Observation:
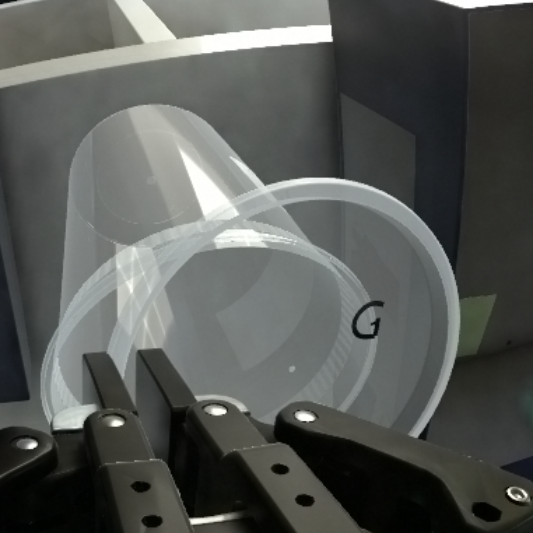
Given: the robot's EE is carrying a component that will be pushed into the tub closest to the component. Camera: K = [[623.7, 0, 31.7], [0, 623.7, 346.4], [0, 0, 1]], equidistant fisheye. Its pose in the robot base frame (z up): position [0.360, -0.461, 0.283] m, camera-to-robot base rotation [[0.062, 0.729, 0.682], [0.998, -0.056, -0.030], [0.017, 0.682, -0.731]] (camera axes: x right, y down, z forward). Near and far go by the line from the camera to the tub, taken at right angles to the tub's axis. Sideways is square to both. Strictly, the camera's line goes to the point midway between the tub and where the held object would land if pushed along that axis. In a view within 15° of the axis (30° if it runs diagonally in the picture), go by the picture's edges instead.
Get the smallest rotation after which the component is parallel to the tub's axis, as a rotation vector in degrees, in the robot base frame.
[3, 15, 0]

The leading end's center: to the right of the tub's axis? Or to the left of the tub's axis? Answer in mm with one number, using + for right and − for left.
24

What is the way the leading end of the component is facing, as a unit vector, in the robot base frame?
[0.27, -0.05, -0.96]

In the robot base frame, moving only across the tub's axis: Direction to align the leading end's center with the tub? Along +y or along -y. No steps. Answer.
-y

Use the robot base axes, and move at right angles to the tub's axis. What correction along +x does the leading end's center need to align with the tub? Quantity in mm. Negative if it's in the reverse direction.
23

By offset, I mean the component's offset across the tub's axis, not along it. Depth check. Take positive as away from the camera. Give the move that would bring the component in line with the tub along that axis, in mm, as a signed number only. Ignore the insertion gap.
+14

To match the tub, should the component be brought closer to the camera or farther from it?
Farther

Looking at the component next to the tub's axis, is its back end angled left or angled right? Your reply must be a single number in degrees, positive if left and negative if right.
-9

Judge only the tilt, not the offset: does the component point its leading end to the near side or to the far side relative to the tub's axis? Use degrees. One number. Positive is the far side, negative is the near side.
13

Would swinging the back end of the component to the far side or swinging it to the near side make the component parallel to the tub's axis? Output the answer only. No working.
Far side
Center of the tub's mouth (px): (215, 383)
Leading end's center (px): (291, 368)
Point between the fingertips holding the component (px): (120, 384)
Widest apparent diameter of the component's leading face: 343 px
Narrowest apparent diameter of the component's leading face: 271 px
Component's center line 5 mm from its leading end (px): (298, 376)
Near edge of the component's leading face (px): (232, 216)
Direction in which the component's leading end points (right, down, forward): [-0.05, -0.46, 0.89]
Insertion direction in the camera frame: [-0.02, -0.68, 0.73]
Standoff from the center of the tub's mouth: 17 mm
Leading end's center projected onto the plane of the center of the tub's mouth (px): (275, 330)
